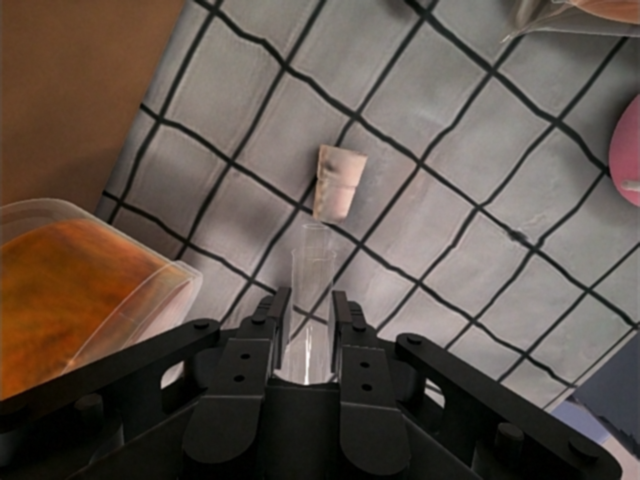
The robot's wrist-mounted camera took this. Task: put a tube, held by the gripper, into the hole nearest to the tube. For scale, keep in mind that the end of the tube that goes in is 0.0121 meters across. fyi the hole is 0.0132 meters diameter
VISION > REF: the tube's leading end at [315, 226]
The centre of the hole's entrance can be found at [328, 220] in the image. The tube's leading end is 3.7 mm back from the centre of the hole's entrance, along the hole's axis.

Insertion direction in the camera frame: [0.21, -0.94, -0.27]
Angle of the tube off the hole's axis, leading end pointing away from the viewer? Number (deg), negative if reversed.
3
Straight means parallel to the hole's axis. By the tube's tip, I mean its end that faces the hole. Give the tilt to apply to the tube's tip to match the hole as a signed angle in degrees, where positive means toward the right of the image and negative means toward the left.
+9°
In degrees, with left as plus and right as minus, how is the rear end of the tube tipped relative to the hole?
-9°
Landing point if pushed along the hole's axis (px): [317, 218]
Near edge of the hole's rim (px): [327, 223]
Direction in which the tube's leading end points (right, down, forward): [0.06, -0.98, -0.21]
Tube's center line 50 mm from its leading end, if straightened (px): [294, 322]
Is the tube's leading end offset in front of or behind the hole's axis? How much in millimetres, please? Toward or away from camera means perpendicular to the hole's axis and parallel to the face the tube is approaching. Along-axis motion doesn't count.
Unclear from this view: somewhere between 5 mm in front and 5 mm behind. I'd look again from closer, or from another side.
